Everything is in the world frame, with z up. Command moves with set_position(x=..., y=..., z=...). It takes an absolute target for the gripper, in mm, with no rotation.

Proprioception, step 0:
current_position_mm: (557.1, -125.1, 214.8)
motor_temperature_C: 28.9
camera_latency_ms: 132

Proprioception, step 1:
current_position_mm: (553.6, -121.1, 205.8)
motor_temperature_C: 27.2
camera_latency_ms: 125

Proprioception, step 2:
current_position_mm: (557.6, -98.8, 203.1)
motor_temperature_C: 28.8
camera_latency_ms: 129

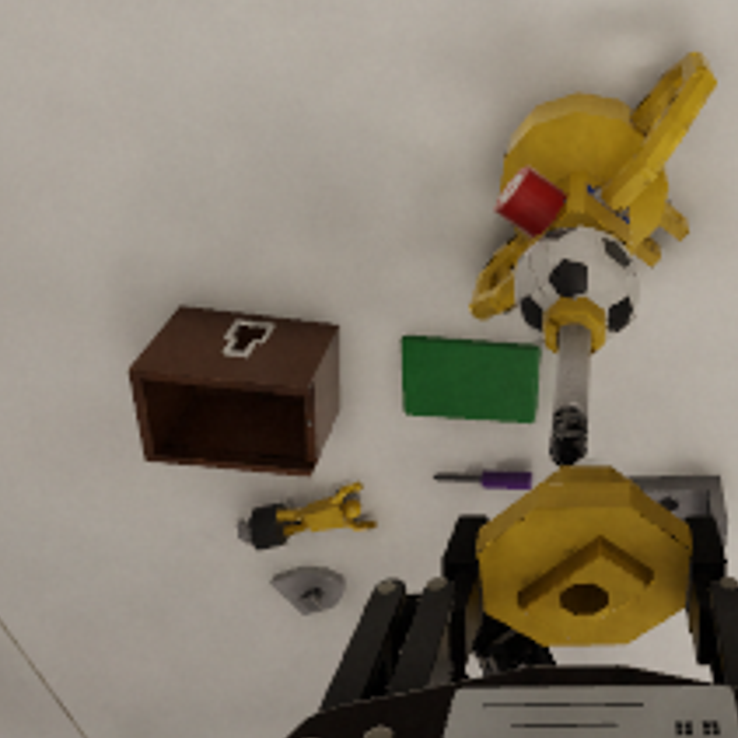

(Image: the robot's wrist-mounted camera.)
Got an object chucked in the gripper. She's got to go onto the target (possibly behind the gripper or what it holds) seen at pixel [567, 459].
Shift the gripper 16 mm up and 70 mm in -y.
set_position(x=557.6, y=-168.8, z=219.1)
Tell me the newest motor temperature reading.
28.8 C
